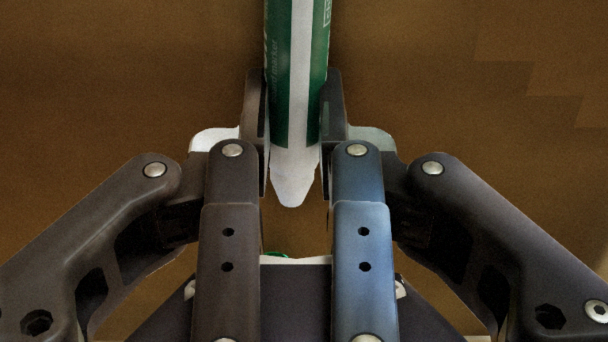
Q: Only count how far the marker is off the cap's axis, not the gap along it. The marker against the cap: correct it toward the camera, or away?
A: away
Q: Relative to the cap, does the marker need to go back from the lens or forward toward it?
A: Back from the lens, 2.5 mm.
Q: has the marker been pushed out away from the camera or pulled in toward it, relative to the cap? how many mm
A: pulled in toward the camera, 2.5 mm
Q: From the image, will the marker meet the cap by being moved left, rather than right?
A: Yes
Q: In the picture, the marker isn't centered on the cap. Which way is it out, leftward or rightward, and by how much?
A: Rightward, 6.4 mm
